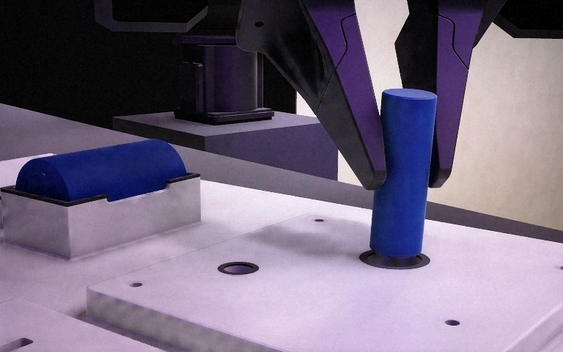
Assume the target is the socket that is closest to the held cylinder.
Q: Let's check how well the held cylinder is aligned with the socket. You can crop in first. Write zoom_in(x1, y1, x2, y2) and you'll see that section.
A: zoom_in(270, 80, 540, 350)
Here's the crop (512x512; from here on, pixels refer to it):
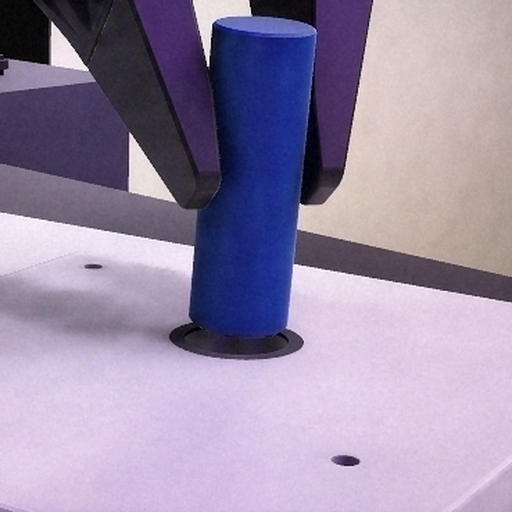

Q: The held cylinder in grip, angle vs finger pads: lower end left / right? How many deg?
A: 1° left

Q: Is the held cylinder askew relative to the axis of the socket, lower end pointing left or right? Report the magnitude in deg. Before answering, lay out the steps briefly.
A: Lower end at [237, 321]
30 mm back along its center line: [253, 144]
If it were straight, that would be at [244, 141]
The difference has a component of 9.7 px right
At about 6.33 px/mm, that's 9.7 / 6.33 = 1.5 mm
Its rear end leans asin(1.5 / 30) = 3° that way, so its lower end points left
So: 3° left

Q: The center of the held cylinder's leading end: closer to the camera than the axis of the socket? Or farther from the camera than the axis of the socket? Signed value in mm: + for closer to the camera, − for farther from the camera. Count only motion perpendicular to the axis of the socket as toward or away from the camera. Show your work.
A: Lower end at [237, 321], socket at [236, 338]
Gap along the axis ≈ 3.1 mm
Pushed straight in, it lands at [237, 339]
Its miss has a component of 0.8 px closer to the camera
Scale that way ≈ 1.81 px/mm
Offset = 0.8 / 1.81 = 0.4 mm
So: +0.4

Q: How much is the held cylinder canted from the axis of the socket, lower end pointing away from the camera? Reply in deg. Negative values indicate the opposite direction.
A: +4

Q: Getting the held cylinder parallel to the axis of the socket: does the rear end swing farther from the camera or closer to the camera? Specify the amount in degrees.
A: 4° farther

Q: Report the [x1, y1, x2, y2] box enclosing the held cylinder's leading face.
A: [188, 304, 287, 339]

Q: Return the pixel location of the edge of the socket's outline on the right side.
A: [289, 341]

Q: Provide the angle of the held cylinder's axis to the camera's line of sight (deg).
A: 70

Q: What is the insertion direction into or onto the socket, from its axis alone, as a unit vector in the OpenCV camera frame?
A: [-0.01, 0.98, 0.20]

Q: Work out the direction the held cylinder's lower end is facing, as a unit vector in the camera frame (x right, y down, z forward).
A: [-0.05, 0.96, 0.27]
